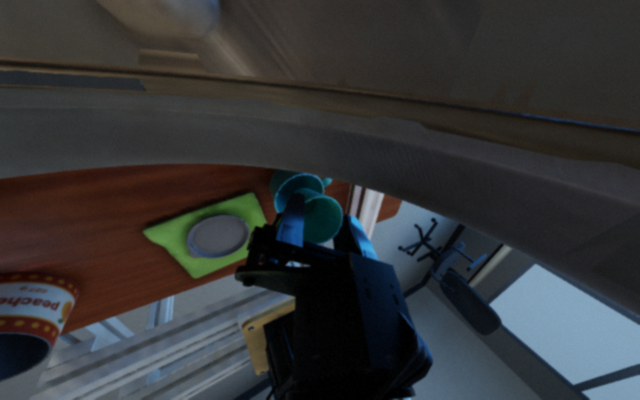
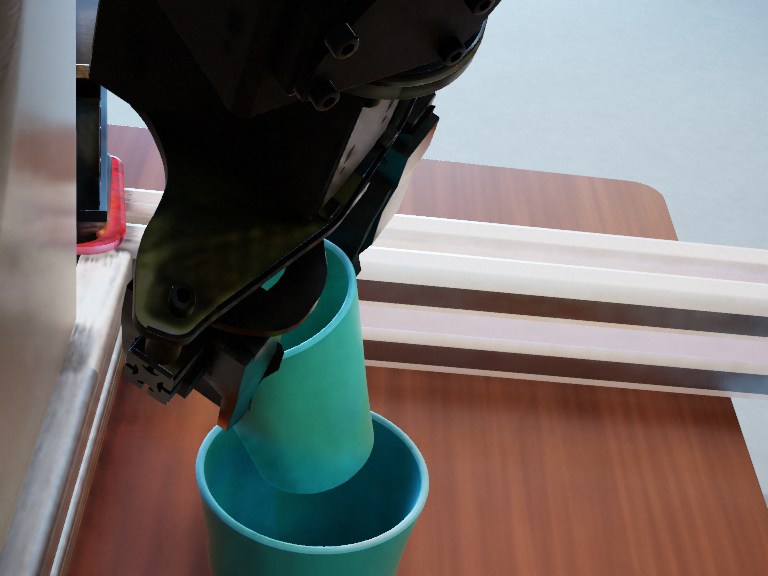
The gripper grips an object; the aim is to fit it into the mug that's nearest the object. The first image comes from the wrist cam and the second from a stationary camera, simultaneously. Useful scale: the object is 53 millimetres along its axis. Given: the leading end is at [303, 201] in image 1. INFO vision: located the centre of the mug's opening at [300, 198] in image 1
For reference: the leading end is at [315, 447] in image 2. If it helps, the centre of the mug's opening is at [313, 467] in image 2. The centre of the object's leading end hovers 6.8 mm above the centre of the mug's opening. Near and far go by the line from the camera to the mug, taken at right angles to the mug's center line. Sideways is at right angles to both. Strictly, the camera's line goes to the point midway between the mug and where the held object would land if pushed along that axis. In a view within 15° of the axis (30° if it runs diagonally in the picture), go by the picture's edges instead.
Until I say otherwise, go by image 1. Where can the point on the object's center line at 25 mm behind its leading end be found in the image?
[309, 209]
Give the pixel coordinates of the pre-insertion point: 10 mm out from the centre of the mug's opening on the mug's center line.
[304, 203]
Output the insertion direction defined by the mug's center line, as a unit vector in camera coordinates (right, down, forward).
[-0.48, -0.52, 0.71]
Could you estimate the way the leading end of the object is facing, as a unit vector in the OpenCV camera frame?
[-0.32, -0.28, 0.90]
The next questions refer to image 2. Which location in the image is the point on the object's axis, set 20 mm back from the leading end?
[296, 393]
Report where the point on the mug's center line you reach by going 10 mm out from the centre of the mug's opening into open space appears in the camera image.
[317, 437]
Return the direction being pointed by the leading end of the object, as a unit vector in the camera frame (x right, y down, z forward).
[0.18, 0.72, 0.67]
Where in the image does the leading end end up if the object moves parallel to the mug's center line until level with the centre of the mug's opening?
[312, 468]
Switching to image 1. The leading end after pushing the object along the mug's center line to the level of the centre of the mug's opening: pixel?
[300, 198]
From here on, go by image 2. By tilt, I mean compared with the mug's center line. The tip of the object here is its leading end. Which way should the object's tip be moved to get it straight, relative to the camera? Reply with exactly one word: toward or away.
toward
